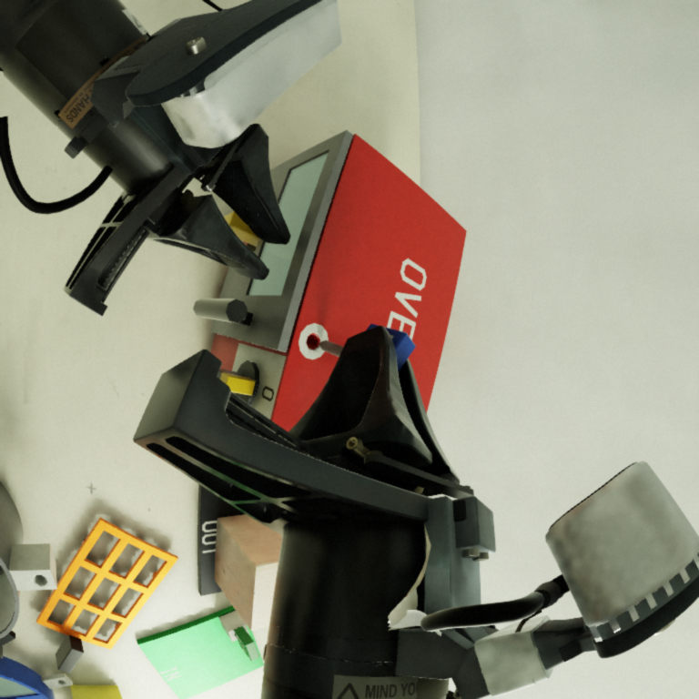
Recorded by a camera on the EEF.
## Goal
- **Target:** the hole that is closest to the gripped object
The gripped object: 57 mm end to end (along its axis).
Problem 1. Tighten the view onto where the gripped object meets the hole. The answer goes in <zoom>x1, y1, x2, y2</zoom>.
<zoom>270, 290, 370, 390</zoom>
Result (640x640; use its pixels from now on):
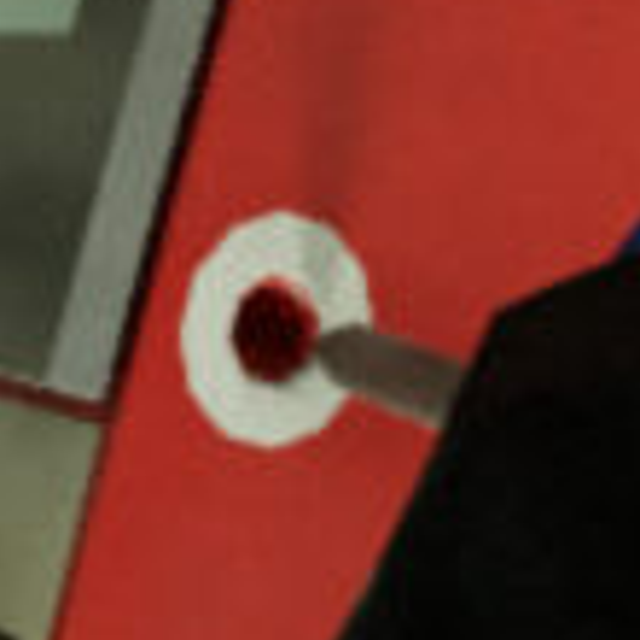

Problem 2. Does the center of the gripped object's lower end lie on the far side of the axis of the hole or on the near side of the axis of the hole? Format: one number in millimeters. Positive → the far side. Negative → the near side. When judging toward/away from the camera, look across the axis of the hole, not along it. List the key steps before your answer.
Leading end at (321, 344), hole at (278, 330)
Gap along the axis ≈ 1.8 mm
Pushed straight in, it lands at (309, 342)
Its miss has a component of 32.1 px to the far side
Scale that way ≈ 9.09 px/mm
Offset = 32.1 / 9.09 = 3.5 mm
So: 3.5
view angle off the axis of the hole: 36°
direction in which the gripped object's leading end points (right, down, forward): [-0.60, -0.22, 0.77]
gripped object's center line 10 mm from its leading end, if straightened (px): (391, 358)
